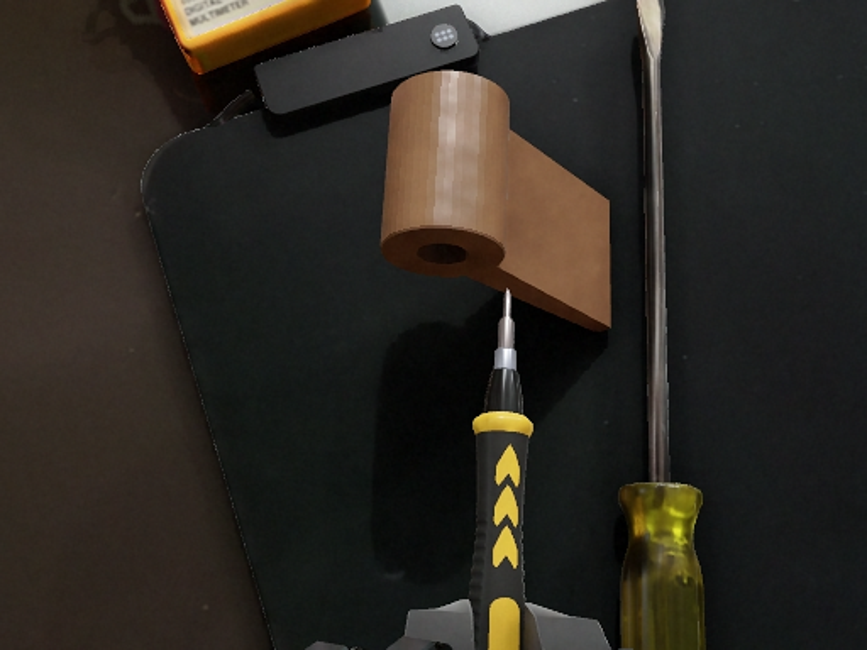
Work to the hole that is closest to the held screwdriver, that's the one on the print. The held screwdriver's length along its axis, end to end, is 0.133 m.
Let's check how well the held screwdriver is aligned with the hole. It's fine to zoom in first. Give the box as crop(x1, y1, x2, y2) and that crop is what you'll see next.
crop(300, 120, 640, 460)
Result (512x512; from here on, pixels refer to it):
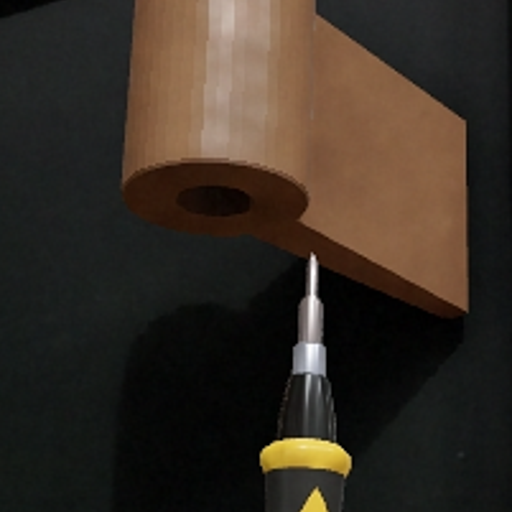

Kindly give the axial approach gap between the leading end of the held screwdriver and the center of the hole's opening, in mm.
10

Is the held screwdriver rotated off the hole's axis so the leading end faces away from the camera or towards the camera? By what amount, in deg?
1 degree towards

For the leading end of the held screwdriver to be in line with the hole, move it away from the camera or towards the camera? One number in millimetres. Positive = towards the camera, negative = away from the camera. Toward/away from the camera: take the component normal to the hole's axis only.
-2

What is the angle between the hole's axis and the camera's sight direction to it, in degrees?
67

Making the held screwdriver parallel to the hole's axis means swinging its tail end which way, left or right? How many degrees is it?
0 degrees

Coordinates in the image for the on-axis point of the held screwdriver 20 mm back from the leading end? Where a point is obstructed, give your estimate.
(309,366)

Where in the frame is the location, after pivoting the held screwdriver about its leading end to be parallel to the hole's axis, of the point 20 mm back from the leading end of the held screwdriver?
(309,366)

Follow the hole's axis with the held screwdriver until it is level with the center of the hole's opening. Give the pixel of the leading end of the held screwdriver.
(314,199)

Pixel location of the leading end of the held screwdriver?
(313,253)

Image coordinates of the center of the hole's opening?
(215,201)
